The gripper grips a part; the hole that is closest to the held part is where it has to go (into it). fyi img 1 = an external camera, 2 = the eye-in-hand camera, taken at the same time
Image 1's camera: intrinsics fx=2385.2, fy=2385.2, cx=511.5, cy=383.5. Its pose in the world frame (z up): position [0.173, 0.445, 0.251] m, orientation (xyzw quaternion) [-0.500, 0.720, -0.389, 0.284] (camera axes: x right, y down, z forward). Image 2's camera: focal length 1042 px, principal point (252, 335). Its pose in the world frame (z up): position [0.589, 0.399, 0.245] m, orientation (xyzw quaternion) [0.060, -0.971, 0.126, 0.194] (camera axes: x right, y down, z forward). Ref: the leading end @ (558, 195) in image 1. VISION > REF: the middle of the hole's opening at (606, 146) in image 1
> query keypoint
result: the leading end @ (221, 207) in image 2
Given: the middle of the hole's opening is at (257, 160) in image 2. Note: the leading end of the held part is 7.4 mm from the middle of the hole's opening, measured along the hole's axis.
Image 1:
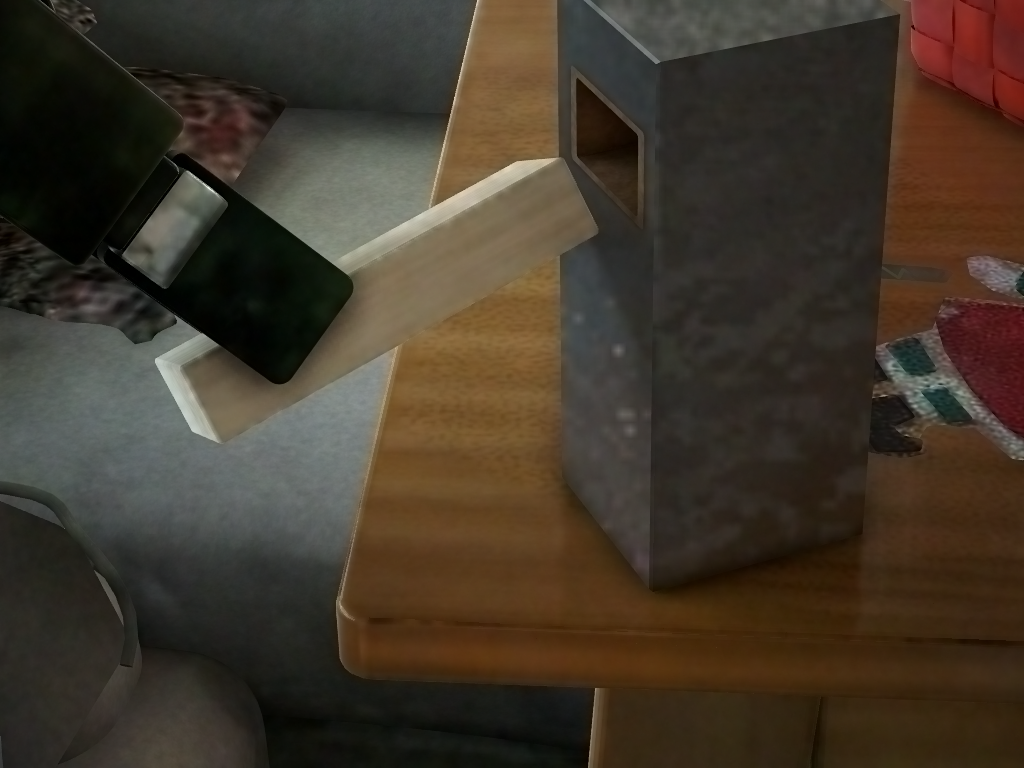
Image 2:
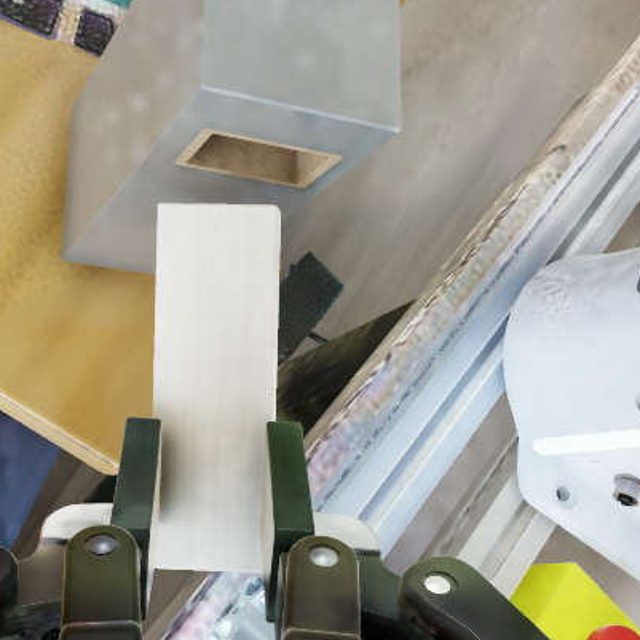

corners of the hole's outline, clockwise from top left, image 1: (576, 76), (638, 135), (637, 217), (576, 156)
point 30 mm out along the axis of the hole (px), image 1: (444, 180)
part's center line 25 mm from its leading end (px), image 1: (437, 262)
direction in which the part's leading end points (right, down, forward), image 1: [0.84, -0.48, 0.25]
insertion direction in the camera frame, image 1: [0.92, -0.22, 0.32]
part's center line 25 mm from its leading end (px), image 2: (218, 326)
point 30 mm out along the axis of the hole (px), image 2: (254, 301)
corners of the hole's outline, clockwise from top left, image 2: (212, 133), (330, 157), (297, 184), (185, 163)
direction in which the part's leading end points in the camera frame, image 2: [0.03, -1.00, -0.03]
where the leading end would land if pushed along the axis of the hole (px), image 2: (222, 174)
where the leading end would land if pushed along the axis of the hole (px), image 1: (597, 187)
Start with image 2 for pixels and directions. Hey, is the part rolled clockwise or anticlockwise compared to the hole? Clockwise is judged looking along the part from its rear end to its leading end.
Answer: anticlockwise
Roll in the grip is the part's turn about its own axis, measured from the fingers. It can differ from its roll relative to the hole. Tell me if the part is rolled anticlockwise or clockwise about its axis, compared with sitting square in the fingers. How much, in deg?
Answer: anticlockwise, 8 degrees
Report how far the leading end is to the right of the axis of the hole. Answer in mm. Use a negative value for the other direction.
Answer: -7.2
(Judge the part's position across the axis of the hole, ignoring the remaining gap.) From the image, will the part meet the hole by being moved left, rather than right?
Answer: No
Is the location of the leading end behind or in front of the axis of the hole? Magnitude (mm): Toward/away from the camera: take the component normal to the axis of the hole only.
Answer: behind, 7.7 mm
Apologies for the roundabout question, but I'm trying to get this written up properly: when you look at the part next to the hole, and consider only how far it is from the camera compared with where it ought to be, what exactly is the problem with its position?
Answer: It's too far from the camera
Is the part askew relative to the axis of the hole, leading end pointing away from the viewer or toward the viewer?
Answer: toward
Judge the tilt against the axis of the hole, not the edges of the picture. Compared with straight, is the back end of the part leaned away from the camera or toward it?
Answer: Away from the camera
